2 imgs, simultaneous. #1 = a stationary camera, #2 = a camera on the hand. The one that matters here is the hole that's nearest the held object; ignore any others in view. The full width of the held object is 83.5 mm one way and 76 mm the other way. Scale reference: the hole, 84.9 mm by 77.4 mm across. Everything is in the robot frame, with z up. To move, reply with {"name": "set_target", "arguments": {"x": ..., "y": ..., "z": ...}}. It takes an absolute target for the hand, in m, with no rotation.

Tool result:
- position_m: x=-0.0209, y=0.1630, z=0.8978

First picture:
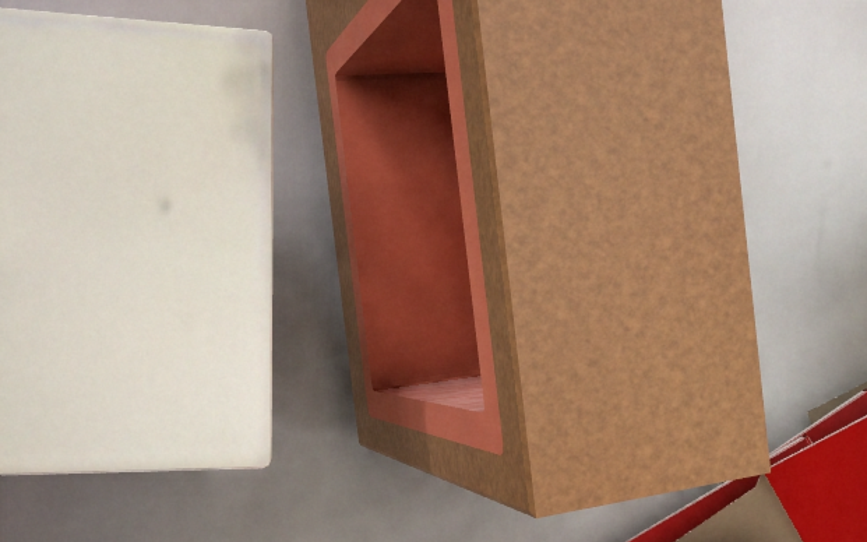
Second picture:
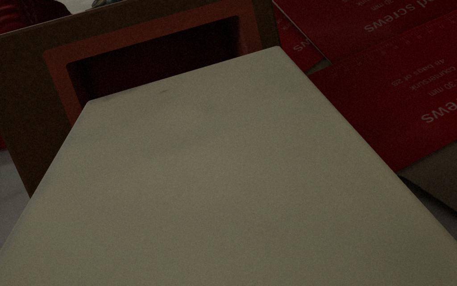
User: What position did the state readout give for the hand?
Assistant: x=-0.0209, y=0.1630, z=0.8978

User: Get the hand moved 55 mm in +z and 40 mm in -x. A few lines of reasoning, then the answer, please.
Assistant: Now at x=-0.0209, y=0.1630, z=0.8978
Move by x=-0.0400, y=0.0000, z=0.0550
x: -0.0209 - 0.0400 = -0.0609
y: 0.1630 + 0.0000 = 0.1630
z: 0.8978 + 0.0550 = 0.9528
Answer: {"name": "set_target", "arguments": {"x": -0.0609, "y": 0.1630, "z": 0.9528}}
